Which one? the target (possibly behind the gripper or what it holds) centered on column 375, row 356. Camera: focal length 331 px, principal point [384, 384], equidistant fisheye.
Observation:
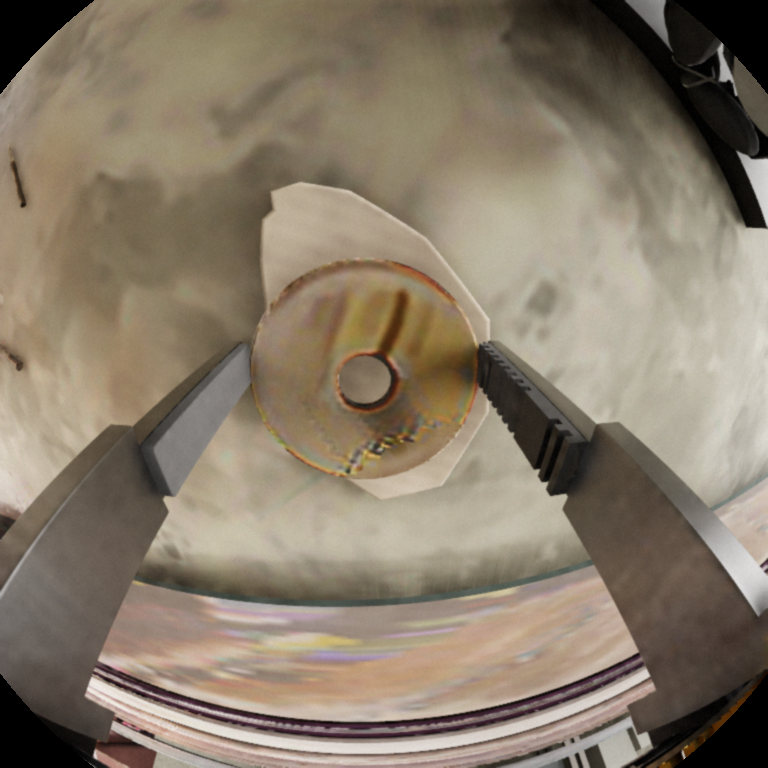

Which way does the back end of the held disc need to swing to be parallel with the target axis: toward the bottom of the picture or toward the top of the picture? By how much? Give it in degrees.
0°

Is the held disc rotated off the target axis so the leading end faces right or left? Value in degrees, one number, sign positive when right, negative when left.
-1

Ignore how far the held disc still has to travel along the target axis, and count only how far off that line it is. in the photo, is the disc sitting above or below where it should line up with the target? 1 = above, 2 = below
2
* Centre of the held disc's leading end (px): [364, 379]
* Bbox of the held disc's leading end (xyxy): [251, 259, 477, 476]
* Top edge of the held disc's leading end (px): [362, 259]
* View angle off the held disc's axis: 19°

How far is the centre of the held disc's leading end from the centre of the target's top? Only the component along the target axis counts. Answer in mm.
Can't tell exactly from nearly end-on: about 20 to 33 mm. A side view would settle it.
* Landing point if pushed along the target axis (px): [365, 358]
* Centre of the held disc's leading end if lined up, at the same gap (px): [376, 377]
